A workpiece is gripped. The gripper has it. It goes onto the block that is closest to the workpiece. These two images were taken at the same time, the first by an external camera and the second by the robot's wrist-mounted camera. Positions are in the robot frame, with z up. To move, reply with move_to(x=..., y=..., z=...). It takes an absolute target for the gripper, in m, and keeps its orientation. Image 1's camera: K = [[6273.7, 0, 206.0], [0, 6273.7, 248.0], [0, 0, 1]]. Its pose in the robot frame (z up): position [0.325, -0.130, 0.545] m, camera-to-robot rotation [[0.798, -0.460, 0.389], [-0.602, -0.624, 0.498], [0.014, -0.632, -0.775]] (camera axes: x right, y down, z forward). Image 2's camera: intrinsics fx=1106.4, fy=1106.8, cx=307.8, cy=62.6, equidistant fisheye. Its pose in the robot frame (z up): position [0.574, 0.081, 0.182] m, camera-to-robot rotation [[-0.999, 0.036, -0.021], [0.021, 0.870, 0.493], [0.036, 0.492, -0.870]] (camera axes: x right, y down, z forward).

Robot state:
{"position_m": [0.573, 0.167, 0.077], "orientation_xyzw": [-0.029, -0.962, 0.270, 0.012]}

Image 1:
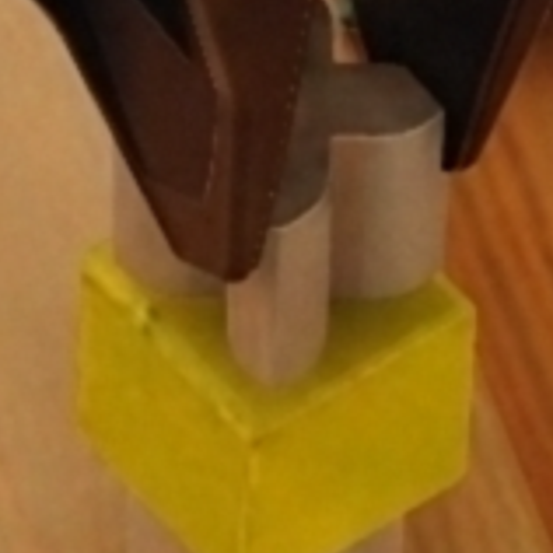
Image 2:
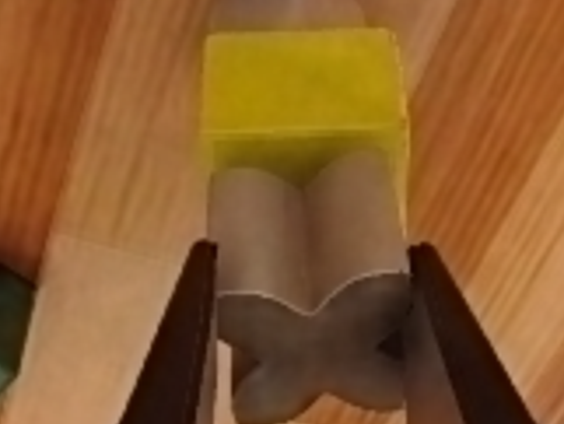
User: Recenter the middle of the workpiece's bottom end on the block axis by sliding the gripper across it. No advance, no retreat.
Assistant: move_to(x=0.573, y=0.167, z=0.077)
